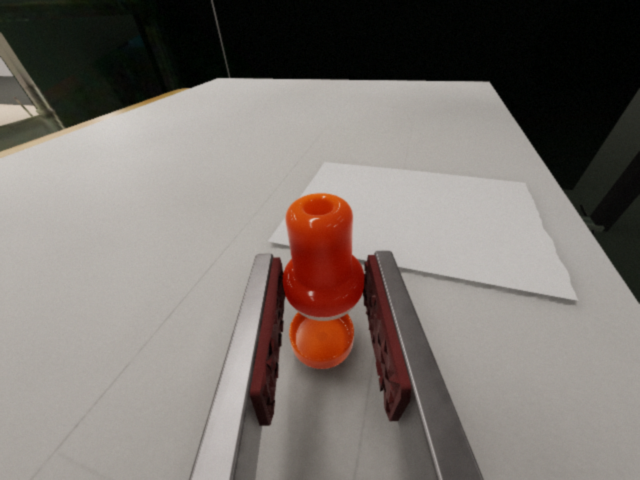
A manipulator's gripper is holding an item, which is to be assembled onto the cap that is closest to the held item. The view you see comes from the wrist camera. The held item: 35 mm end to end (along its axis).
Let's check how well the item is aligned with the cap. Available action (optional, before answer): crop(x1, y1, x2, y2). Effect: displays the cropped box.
crop(220, 140, 470, 390)
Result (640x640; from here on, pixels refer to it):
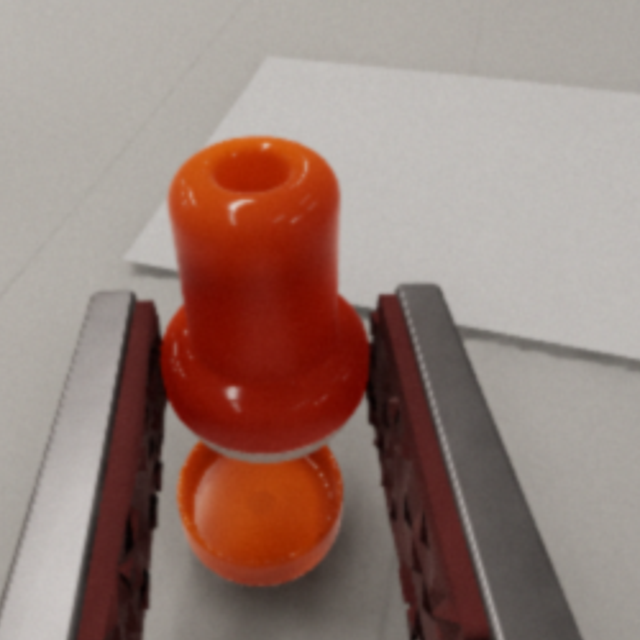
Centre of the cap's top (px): [259, 483]
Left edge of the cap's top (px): [176, 489]
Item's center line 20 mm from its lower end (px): [259, 283]
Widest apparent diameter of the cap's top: 167 px
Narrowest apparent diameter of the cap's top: 151 px
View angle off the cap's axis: 31 degrees
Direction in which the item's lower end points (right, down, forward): [0.06, 0.77, 0.63]
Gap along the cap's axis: 21.0 mm
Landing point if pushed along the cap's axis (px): [272, 481]

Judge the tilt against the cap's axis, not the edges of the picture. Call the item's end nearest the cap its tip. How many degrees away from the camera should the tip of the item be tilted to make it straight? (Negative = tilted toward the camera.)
2°

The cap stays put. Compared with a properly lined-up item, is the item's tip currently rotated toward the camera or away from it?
The tip is rotated 2° toward the camera.

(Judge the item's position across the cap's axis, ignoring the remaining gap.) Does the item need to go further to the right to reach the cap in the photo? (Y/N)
N

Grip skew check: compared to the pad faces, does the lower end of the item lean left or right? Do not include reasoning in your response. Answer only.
Right

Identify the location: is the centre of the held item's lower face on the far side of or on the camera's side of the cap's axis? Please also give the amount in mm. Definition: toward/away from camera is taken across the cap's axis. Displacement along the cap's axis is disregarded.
0.2 mm to the far side
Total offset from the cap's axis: 2.0 mm
